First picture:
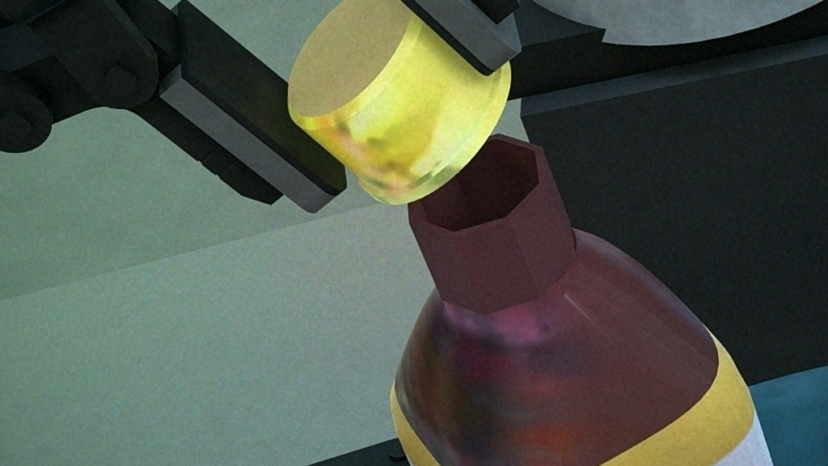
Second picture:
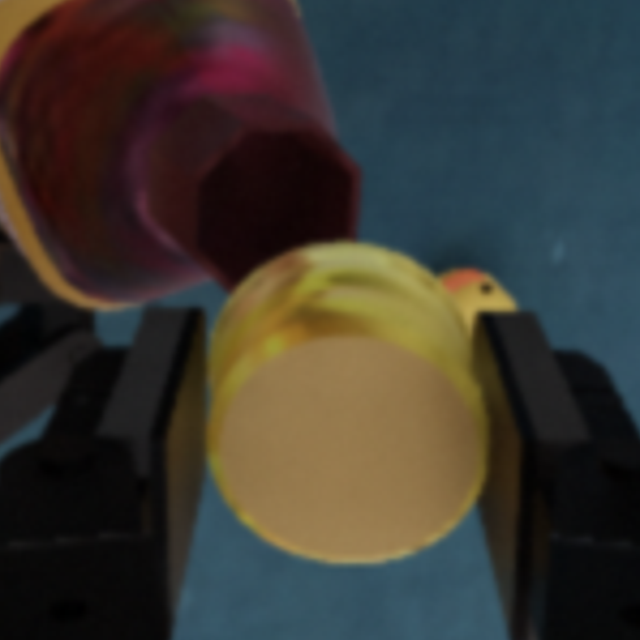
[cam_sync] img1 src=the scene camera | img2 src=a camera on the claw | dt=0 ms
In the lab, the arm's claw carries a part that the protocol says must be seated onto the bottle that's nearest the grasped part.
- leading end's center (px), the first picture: (437, 123)
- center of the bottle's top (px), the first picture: (475, 183)
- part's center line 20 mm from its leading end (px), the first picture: (359, 56)
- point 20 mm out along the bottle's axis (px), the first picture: (441, 99)
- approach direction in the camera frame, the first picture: [0.31, 0.73, 0.61]
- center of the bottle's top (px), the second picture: (276, 210)
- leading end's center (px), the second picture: (341, 362)
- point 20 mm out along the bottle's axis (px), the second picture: (334, 253)
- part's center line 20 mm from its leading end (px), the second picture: (344, 438)
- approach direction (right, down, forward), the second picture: [-0.40, -0.24, 0.89]
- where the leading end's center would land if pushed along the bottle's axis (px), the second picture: (270, 297)
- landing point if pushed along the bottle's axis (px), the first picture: (479, 229)
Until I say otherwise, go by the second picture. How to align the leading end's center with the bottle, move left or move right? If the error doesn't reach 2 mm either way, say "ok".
ok
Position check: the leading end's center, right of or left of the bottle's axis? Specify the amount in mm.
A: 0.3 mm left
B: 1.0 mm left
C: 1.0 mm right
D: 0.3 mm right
B
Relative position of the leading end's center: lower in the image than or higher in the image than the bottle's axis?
lower
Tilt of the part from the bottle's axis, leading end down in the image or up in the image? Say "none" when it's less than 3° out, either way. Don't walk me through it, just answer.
none
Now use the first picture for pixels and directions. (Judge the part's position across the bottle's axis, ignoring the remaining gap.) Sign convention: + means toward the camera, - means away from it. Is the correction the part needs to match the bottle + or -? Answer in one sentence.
The correction is -.
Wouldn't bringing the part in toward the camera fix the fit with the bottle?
No
